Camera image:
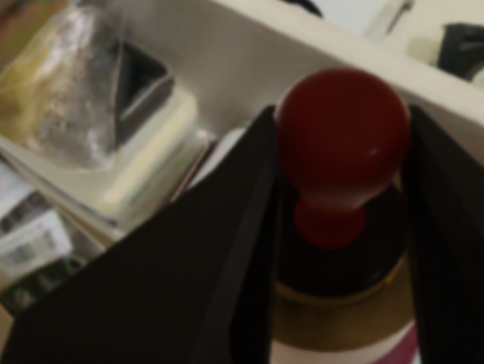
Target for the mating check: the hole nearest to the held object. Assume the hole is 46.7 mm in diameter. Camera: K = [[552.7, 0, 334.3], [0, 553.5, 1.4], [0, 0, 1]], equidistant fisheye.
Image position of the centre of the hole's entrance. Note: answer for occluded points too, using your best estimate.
(327, 235)
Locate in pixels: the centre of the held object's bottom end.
(326, 236)
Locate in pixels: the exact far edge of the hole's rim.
(336, 170)
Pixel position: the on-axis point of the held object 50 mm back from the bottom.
(338, 157)
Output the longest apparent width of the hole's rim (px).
156 px
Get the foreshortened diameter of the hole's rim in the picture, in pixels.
139 px
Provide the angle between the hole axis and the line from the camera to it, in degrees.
24.0°
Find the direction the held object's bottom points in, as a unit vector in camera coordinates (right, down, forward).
[-0.06, 0.70, 0.72]
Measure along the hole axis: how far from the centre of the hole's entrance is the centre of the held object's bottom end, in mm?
5.2 mm
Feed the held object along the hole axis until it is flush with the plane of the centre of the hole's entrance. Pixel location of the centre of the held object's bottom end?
(325, 243)
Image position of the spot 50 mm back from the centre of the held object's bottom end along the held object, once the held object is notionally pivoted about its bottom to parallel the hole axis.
(339, 144)
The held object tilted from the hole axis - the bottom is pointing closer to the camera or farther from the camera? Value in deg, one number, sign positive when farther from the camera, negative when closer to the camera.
3.8
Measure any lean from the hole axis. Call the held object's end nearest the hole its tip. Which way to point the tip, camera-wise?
Toward the camera.
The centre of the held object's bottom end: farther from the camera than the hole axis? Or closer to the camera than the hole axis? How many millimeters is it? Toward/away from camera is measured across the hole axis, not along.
Closer, 2.6 mm
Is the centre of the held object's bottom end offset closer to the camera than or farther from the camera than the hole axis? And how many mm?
Closer, 2.6 mm
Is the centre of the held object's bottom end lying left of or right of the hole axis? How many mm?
Left, 0.3 mm
